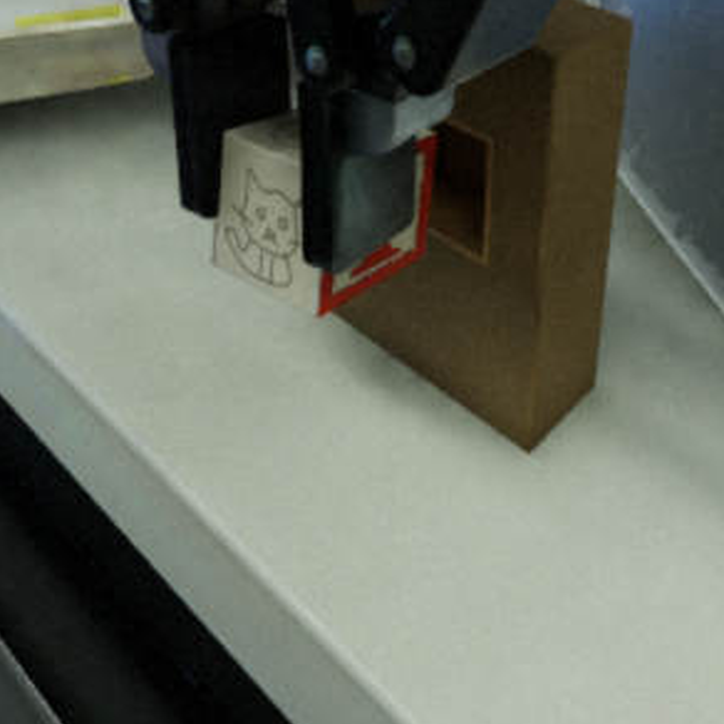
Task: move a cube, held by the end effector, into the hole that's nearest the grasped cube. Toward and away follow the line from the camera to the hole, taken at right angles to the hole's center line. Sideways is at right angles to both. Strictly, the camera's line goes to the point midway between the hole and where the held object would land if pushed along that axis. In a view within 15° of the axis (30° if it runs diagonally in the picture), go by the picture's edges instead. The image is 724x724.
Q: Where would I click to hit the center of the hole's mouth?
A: (436, 175)

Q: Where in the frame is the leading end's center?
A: (380, 174)

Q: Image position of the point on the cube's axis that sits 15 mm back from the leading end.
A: (327, 197)

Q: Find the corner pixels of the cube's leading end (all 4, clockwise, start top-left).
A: (337, 95), (438, 131), (424, 255), (326, 212)

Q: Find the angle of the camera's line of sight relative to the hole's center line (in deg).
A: 56

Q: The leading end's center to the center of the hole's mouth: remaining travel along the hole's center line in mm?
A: 10.4 mm

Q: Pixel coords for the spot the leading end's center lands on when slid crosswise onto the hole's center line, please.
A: (400, 195)

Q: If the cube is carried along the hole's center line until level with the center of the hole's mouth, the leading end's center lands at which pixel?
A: (416, 155)

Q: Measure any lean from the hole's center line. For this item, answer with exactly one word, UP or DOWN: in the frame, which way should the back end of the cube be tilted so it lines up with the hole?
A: DOWN

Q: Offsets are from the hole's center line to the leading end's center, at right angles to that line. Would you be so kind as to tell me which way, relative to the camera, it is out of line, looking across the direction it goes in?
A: Away from the camera

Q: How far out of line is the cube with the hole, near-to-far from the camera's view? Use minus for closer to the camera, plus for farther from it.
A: +3.4 mm

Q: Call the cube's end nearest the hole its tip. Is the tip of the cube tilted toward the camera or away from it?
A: away

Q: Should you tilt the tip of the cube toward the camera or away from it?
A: toward
